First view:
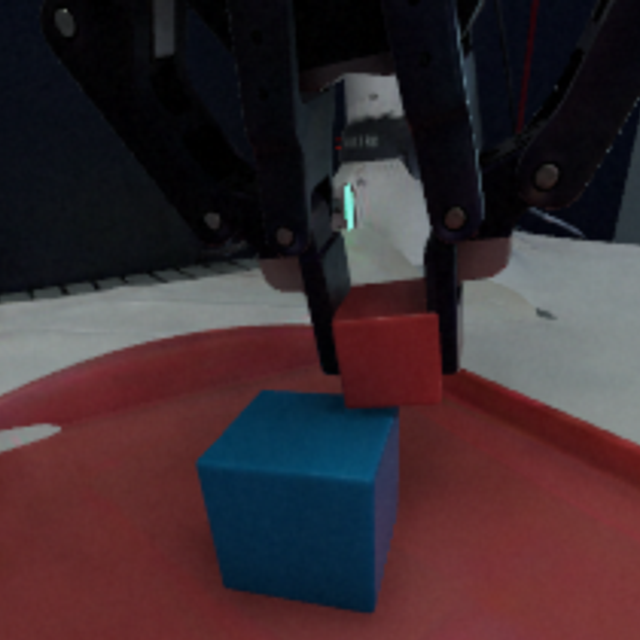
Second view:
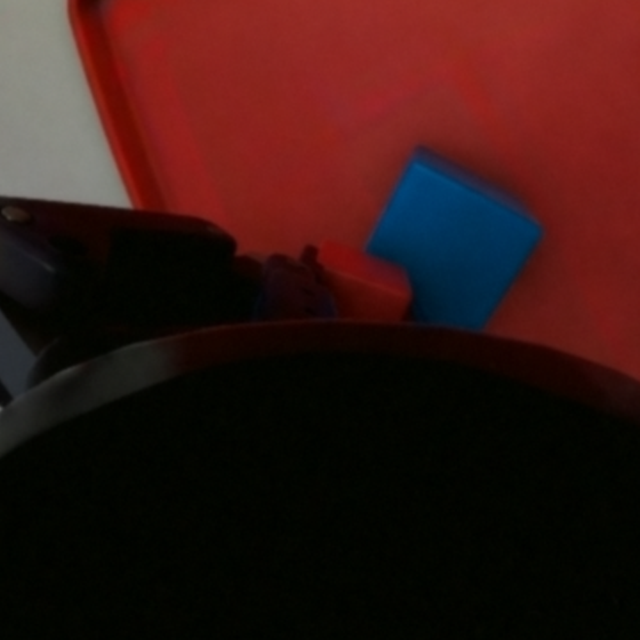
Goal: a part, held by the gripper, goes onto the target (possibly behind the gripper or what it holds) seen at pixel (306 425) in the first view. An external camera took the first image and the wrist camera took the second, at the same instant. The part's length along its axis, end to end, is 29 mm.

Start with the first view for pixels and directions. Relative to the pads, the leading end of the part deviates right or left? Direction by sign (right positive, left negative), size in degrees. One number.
0
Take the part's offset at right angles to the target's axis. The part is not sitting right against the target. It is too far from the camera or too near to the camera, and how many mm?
Too far from the camera, by 17.4 mm.
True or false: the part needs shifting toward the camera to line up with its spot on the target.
True
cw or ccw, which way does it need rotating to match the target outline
cw
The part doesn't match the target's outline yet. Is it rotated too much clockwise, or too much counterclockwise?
It's rotated too much counterclockwise.
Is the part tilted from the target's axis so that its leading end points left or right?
right
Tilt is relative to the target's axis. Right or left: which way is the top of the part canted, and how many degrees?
Left, 6 degrees
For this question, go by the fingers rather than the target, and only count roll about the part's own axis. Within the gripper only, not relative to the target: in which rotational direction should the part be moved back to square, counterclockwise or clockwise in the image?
Clockwise
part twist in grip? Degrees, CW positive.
-8°
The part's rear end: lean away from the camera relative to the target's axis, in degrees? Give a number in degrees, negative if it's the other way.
-7
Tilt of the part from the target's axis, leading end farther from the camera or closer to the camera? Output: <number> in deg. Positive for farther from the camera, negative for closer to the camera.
7
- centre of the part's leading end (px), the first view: (394, 384)
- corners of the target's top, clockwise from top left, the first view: (261, 387), (399, 395), (372, 479), (192, 461)
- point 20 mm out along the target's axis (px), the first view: (300, 362)
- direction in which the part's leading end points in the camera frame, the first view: [0.17, 0.80, 0.58]
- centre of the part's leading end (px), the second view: (351, 291)
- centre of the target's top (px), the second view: (445, 259)
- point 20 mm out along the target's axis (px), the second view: (446, 282)
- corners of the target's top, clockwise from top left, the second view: (413, 159), (546, 231), (471, 347), (347, 287)
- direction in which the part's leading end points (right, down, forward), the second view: [-0.01, -0.33, 0.94]
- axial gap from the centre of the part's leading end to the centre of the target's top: 4.7 mm
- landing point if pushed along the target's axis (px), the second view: (353, 286)
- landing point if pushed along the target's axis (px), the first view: (394, 397)
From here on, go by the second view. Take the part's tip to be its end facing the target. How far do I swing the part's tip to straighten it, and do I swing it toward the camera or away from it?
6°, toward the camera
